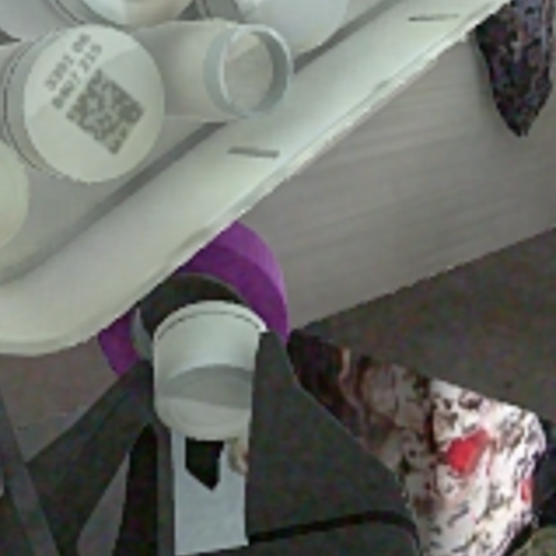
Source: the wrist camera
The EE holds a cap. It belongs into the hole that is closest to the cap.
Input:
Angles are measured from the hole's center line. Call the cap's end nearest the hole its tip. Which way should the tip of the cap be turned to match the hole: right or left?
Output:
Right
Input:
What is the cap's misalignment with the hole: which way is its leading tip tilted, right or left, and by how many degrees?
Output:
Left, 5 degrees
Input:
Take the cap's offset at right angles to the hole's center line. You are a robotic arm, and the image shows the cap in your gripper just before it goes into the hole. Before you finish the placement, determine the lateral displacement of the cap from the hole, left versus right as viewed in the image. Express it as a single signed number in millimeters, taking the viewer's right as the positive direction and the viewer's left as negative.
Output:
+4.6 mm
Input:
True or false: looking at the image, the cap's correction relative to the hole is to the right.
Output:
False
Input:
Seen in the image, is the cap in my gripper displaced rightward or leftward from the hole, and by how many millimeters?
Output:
Rightward, 4.6 mm
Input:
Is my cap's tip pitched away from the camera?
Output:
No.
